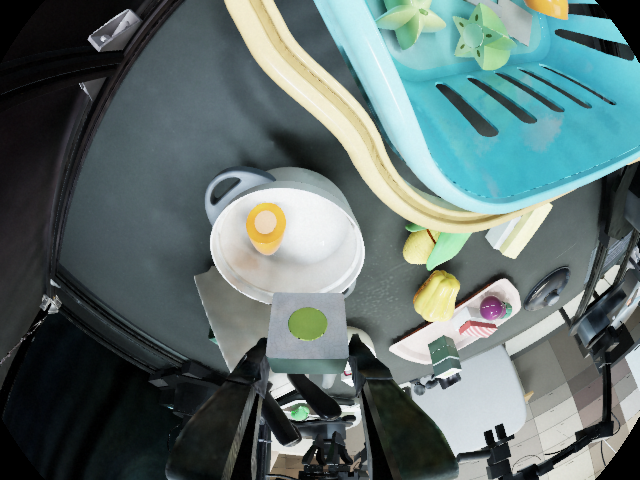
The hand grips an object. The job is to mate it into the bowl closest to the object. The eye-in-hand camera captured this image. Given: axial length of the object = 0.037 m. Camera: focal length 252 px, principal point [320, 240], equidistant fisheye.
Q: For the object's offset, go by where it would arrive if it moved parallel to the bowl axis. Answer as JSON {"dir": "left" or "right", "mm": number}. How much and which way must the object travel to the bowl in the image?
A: {"dir": "left", "mm": 17}
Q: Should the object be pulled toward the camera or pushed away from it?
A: pushed
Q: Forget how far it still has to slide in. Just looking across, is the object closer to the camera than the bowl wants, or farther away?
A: closer
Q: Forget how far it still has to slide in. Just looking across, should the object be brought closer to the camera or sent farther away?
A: farther away
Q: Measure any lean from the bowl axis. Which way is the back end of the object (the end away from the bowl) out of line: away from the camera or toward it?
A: Away from the camera
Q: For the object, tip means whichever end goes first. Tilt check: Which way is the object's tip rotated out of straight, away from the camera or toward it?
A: The tip is rotated 2.4° toward the camera.
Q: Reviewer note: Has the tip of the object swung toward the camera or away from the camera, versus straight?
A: The tip has swung 2.4° toward the camera.
